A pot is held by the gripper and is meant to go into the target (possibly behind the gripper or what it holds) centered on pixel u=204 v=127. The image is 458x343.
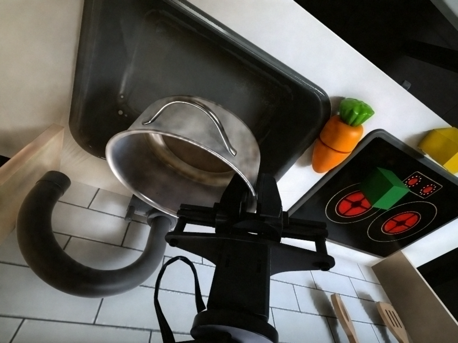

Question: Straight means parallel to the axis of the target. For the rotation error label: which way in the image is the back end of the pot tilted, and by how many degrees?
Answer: Left, 18°

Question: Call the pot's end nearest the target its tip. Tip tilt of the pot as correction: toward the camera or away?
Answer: As correction, the tip should be tilted 16° away from the camera.
